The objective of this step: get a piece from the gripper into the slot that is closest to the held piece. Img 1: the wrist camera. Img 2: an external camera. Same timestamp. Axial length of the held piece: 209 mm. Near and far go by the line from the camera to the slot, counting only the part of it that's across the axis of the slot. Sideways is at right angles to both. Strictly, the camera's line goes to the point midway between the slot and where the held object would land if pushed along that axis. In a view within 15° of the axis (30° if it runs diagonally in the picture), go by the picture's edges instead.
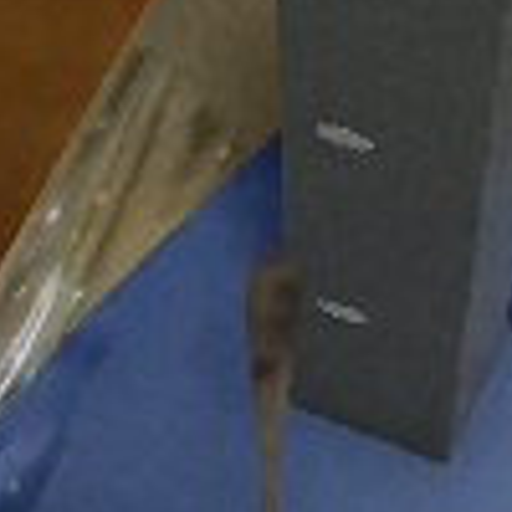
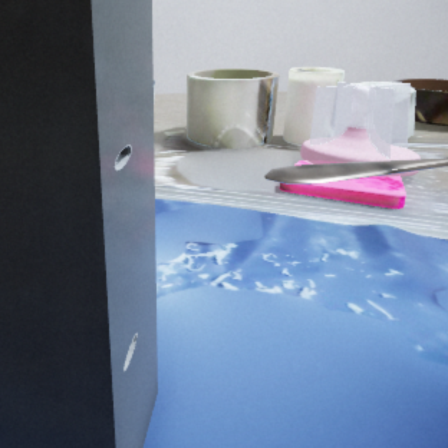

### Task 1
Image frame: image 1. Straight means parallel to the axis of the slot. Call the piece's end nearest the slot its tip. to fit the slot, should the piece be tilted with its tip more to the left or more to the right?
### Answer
right
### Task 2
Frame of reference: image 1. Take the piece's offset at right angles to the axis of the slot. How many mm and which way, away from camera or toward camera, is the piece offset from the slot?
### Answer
2.1 mm away from the camera.
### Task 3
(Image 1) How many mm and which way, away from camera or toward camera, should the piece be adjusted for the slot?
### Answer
2.1 mm toward the camera.
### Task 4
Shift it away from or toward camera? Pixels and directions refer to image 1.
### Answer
Toward
